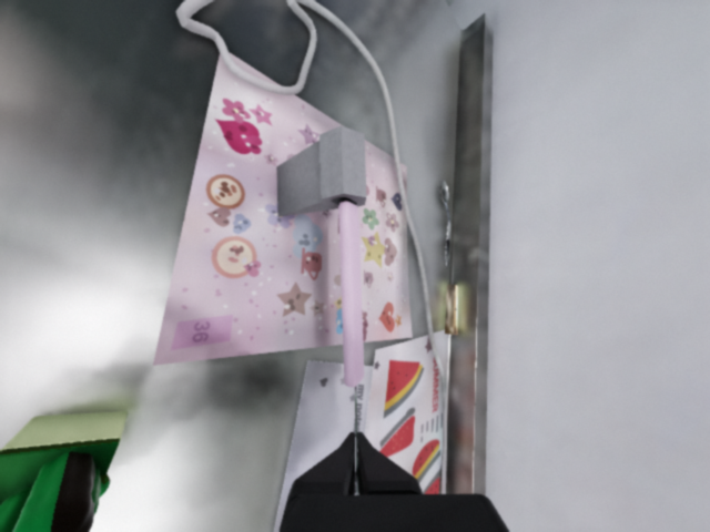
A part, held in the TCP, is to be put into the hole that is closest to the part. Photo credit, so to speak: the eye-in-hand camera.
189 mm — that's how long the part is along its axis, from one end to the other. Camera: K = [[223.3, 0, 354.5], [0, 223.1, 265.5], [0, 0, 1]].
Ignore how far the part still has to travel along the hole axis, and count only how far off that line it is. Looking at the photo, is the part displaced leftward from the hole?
No
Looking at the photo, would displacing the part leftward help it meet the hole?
Yes
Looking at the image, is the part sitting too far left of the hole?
No
